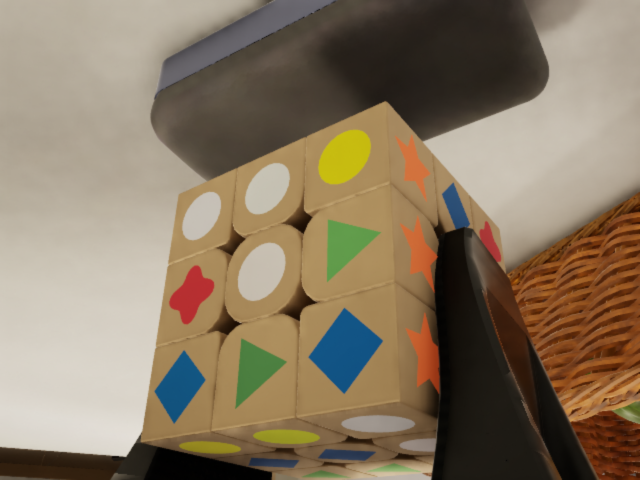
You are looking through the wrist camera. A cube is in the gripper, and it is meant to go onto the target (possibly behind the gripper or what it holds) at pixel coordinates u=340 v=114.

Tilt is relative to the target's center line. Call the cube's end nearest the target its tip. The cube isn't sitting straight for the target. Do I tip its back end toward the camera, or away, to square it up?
Toward
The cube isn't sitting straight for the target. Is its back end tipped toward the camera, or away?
Away
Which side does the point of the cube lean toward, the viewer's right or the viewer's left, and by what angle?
The viewer's right, 3°
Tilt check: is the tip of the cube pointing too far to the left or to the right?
right
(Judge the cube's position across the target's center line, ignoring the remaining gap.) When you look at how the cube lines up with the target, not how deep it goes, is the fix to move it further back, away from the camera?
Yes
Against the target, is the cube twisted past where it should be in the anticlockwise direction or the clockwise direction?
anticlockwise
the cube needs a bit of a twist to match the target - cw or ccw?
cw
